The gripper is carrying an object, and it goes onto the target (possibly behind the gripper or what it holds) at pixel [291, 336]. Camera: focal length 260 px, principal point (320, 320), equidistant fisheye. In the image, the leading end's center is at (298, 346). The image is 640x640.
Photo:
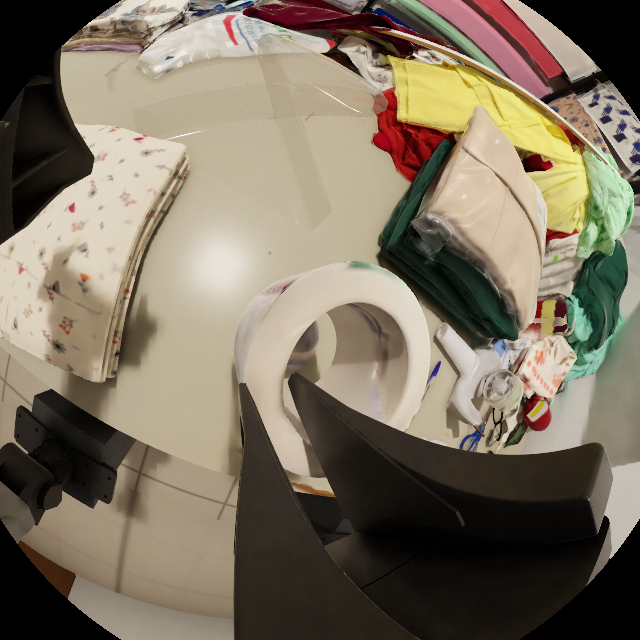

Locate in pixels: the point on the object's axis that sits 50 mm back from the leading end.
(320, 359)

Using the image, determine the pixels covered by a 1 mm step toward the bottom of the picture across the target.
1.0

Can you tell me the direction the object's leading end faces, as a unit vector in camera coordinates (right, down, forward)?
[-0.38, -0.09, 0.92]

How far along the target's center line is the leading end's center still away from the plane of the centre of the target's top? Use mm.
Unclear at this size: roughly 35 to 63 mm. A closer look would settle it.

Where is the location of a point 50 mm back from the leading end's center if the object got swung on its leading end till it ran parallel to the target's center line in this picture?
(319, 351)

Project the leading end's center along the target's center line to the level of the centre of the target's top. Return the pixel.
(284, 343)

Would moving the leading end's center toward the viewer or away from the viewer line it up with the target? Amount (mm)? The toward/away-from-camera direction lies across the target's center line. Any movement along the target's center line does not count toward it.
Away, 5 mm

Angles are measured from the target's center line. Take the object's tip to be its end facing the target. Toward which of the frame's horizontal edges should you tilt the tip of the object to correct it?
Toward the bottom edge

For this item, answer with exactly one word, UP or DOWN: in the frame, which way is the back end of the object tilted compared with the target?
DOWN

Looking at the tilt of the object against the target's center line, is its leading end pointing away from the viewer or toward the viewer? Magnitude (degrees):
Toward, 2°

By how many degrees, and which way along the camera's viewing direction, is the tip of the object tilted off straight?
2° toward the camera
